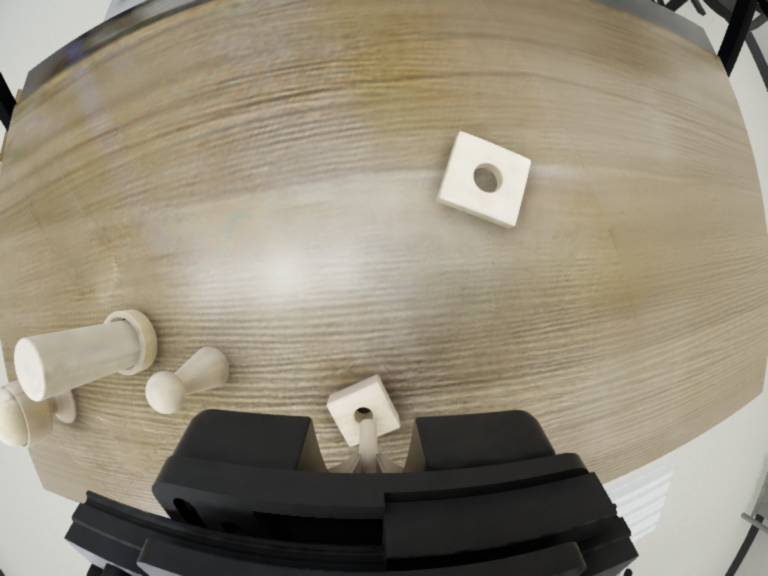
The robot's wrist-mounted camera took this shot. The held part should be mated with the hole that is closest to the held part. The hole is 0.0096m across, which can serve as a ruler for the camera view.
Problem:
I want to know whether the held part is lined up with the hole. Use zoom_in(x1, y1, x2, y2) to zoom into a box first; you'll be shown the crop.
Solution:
zoom_in(320, 390, 420, 490)
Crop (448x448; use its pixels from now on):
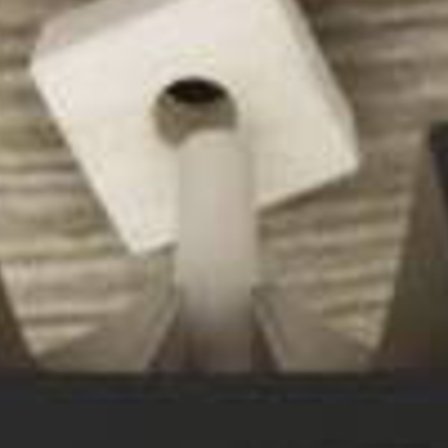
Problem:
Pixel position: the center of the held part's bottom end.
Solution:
[216, 152]
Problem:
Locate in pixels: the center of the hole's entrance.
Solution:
[195, 117]
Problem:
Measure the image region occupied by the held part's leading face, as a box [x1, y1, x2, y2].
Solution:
[178, 126, 254, 177]
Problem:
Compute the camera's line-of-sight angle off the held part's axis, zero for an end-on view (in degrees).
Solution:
46
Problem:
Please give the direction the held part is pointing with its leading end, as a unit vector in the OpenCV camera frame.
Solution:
[-0.03, -0.39, 0.92]
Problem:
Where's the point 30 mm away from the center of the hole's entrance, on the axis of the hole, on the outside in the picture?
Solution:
[189, 234]
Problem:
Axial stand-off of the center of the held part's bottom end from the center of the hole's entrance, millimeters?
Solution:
2.4 mm
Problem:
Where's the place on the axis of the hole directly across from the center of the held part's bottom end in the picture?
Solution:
[194, 125]
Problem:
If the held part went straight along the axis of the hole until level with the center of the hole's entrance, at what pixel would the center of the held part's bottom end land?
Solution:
[216, 143]
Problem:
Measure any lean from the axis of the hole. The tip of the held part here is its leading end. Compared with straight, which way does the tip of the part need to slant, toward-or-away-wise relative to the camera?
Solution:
Away from the camera
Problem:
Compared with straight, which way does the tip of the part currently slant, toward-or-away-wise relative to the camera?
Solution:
Toward the camera
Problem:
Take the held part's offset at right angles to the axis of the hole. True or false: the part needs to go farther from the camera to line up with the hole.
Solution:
False
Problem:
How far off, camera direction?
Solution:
3.4 mm too far from the camera.
